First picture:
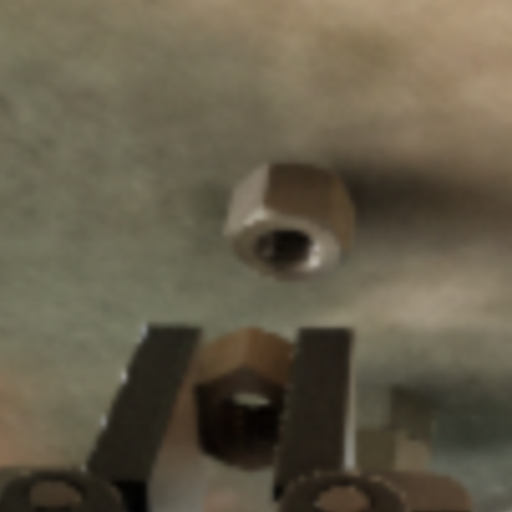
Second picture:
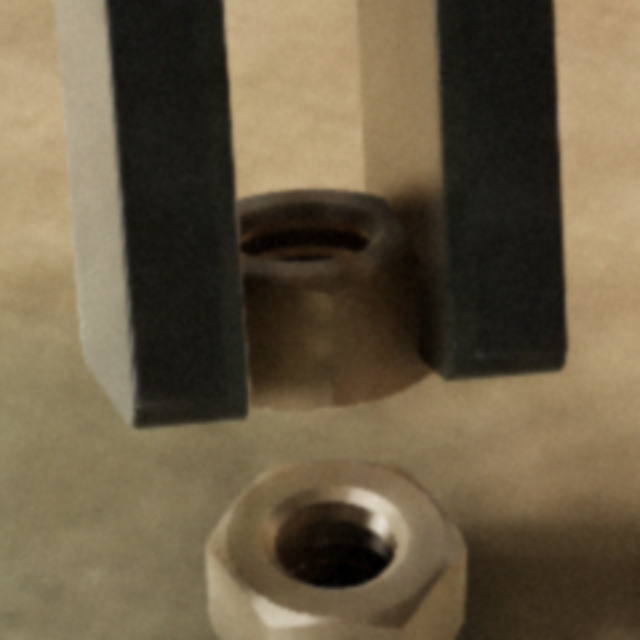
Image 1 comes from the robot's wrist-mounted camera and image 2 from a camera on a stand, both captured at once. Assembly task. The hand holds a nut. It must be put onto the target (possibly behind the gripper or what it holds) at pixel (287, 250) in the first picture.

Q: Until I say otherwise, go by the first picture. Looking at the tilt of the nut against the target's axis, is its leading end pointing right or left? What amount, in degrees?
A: 0°
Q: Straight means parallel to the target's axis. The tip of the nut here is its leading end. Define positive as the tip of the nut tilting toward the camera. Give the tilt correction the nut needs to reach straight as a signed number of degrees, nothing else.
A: 21
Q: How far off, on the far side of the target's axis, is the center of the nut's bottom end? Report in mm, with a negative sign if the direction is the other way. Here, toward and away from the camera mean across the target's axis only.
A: 2
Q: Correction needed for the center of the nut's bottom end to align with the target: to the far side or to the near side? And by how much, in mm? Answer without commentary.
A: near side, 2 mm
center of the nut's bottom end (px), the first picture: (254, 377)
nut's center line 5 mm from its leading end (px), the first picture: (250, 403)
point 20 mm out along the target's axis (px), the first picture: (266, 386)
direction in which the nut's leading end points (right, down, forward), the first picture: [0.06, -0.45, 0.89]
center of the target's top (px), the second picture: (335, 536)
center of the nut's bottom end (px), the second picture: (307, 364)
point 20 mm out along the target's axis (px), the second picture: (333, 315)
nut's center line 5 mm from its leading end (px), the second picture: (305, 289)
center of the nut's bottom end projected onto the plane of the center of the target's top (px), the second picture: (310, 560)
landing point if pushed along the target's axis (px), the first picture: (273, 257)
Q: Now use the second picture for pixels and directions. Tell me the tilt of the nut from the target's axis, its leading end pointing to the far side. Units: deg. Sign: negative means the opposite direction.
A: -21
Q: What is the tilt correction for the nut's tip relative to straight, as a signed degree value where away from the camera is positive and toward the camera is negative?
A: +21°
